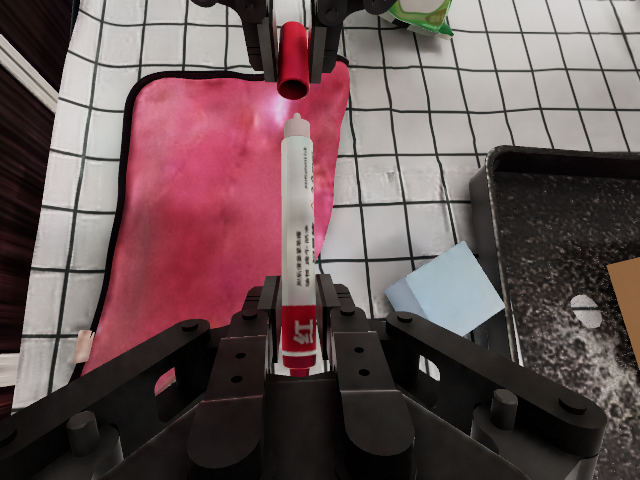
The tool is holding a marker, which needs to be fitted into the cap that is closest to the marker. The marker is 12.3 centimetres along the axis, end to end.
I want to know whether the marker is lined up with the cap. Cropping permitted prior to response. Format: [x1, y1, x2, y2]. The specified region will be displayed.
[230, 50, 370, 190]
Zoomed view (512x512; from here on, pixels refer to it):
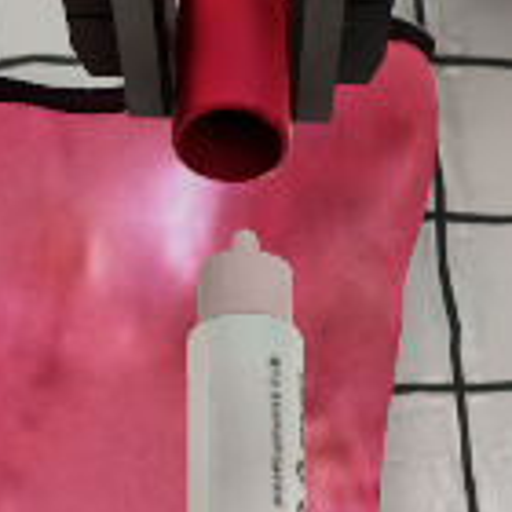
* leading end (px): [244, 231]
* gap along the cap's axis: 13.4 mm

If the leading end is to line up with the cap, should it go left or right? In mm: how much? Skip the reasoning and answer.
left, 1.8 mm
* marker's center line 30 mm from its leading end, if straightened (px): [245, 433]
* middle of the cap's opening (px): [231, 145]

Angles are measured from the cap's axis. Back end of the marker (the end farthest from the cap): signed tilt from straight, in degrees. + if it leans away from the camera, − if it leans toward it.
6°

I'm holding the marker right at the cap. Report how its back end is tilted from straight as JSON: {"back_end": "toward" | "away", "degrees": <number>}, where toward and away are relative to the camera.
{"back_end": "away", "degrees": 6}

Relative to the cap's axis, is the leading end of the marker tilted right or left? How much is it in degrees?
0 deg
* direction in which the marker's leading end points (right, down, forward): [-0.02, -0.99, 0.16]
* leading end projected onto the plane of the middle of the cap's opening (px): [244, 146]
